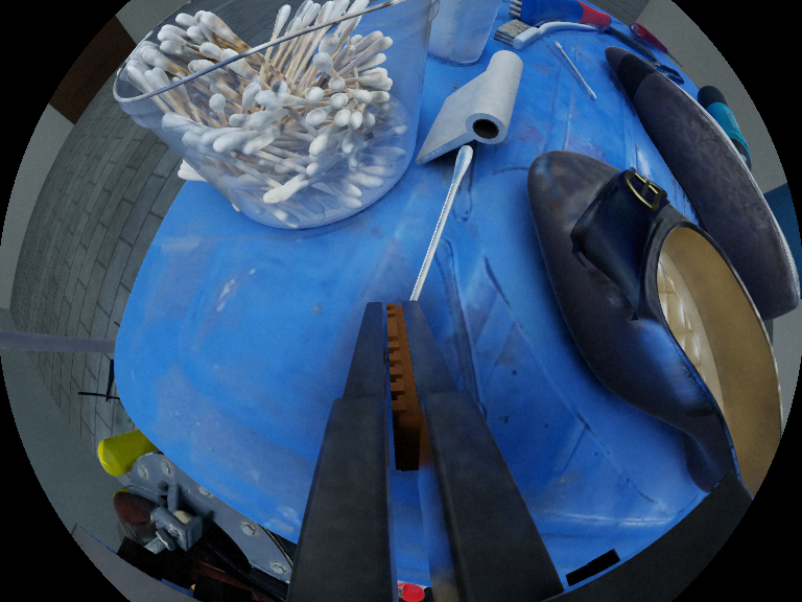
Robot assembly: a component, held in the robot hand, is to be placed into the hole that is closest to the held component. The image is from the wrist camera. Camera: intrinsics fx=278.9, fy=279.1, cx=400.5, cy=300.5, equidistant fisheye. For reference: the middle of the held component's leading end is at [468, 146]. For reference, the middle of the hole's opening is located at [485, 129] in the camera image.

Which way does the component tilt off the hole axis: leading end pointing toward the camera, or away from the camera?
toward
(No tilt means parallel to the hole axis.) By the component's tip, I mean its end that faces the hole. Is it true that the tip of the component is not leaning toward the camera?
No
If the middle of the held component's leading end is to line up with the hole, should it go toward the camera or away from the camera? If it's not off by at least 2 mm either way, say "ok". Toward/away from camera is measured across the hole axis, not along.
toward
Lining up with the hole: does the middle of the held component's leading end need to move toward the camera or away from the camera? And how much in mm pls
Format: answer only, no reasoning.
toward, 8 mm
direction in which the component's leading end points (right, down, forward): [0.34, -0.94, 0.00]
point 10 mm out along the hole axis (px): [478, 150]
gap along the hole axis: 3 mm
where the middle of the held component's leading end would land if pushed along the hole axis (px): [469, 141]
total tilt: 8°
